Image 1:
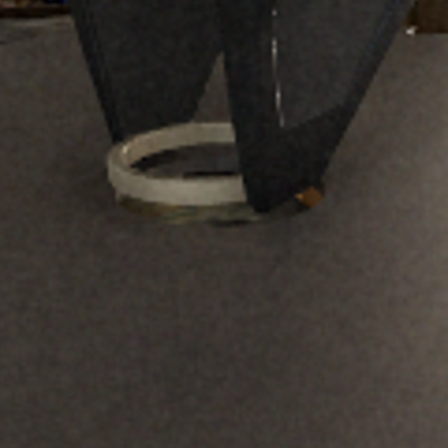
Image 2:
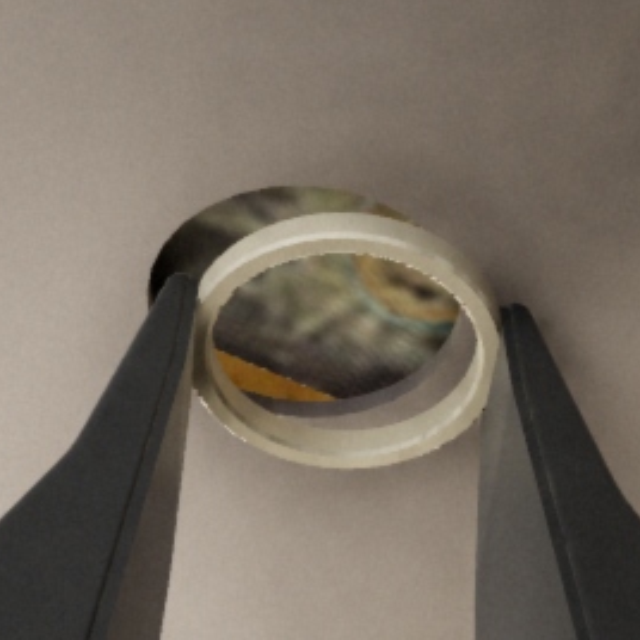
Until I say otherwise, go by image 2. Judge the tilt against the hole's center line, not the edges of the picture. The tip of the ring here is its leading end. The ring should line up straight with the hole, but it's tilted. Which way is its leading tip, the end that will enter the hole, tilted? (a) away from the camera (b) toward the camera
a
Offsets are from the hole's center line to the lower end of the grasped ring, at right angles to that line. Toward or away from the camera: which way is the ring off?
Away from the camera
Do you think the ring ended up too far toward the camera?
No
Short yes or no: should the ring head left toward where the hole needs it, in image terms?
Yes
